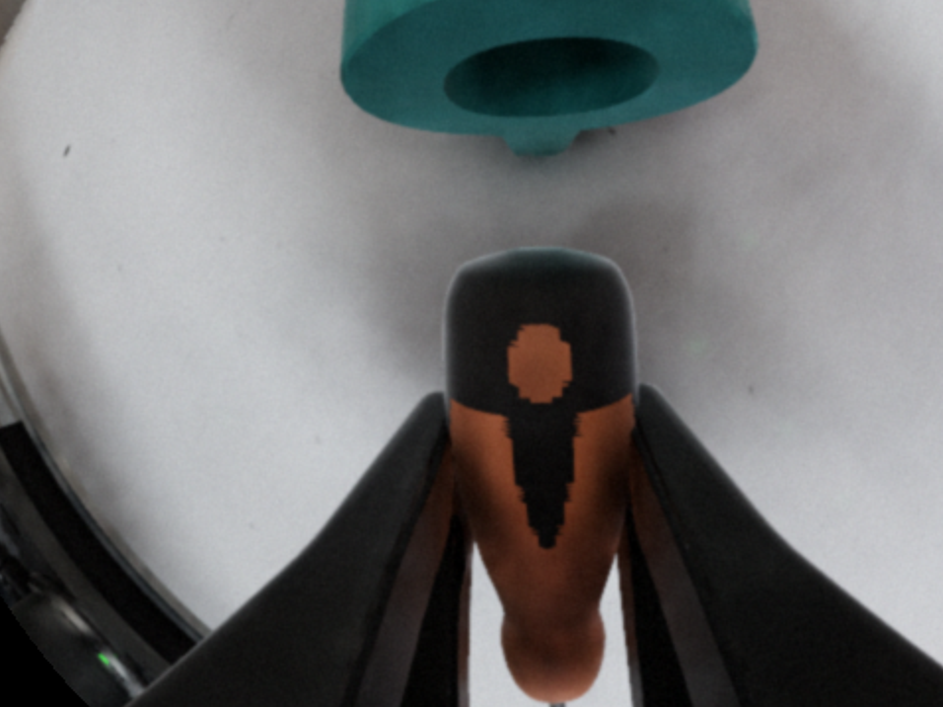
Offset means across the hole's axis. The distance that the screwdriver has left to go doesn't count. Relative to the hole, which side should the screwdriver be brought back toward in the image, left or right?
Right

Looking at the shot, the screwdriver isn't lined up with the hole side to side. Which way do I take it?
Right

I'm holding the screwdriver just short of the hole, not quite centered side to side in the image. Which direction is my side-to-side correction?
Rightward.

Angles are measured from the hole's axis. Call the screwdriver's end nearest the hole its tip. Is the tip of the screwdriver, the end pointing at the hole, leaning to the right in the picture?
Yes

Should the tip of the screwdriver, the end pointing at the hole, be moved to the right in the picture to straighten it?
No

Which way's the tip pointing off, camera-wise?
Toward the camera.

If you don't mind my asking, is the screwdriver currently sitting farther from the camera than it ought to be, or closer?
farther
